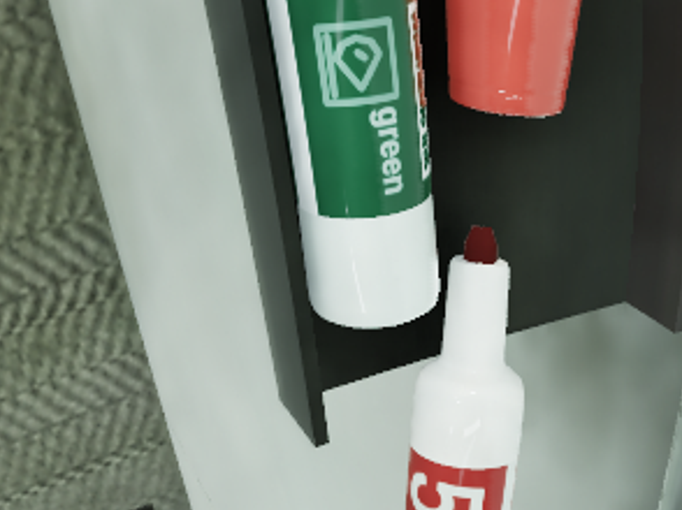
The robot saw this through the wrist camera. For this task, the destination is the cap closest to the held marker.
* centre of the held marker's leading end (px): (482, 226)
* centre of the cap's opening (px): (506, 102)
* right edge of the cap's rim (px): (556, 109)
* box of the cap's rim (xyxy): [456, 91, 556, 115]
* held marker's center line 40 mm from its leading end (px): (461, 473)
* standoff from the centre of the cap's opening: 18.8 mm
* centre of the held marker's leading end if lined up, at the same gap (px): (496, 225)
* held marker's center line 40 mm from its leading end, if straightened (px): (459, 446)
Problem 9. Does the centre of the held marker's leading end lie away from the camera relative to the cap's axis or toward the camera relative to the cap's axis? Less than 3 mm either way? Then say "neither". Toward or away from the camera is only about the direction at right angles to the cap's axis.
neither
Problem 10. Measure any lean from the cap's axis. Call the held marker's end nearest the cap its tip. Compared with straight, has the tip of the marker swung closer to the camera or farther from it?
farther
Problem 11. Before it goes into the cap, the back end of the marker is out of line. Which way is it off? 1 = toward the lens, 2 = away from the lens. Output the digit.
1
